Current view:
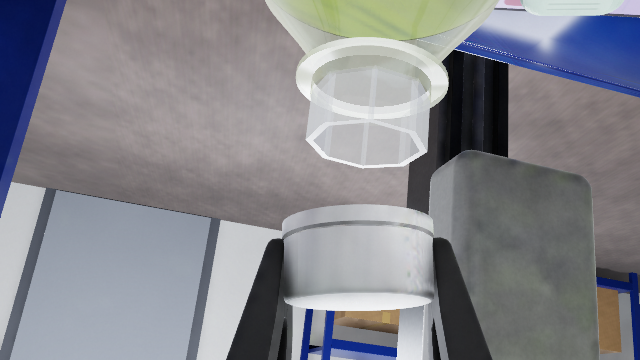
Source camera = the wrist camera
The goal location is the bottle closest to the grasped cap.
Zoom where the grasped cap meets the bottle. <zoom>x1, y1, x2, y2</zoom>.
<zoom>240, 50, 520, 330</zoom>
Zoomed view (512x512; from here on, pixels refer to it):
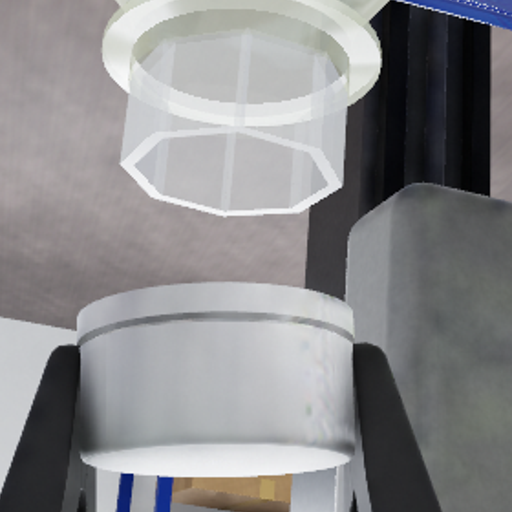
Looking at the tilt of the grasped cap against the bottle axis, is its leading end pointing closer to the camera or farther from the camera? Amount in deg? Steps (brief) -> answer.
Leading end at (214, 320)
10 mm back along its center line: (216, 408)
If it were straight, that would be at (206, 407)
The difference has a component of 0.8 px farther from the camera
At about 1.94 px/mm, that's 0.8 / 1.94 = 0.4 mm
Its back end leans asin(0.4 / 10) = 2° that way, so its leading end points closer to the camera
Answer: 2° closer
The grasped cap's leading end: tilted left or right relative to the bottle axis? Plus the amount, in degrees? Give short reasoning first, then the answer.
Leading end at (214, 320)
10 mm back along its center line: (216, 408)
If it were straight, that would be at (206, 407)
The difference has a component of 10.1 px right
At about 9.11 px/mm, that's 10.1 / 9.11 = 1.1 mm
Its back end leans asin(1.1 / 10) = 6° that way, so its leading end points left
Answer: 6° left
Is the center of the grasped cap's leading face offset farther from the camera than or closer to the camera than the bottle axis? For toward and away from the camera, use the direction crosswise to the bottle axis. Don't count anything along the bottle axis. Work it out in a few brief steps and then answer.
Leading end at (214, 320), bottle at (229, 174)
Gap along the axis ≈ 14.7 mm
Pushed straight on, it lands at (225, 200)
Its miss has a component of 26.2 px farther from the camera
Scale that way ≈ 3.47 px/mm
Offset = 26.2 / 3.47 = 7.6 mm
Answer: Farther
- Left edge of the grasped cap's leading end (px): (77, 321)
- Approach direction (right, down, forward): [0.11, -0.93, 0.35]
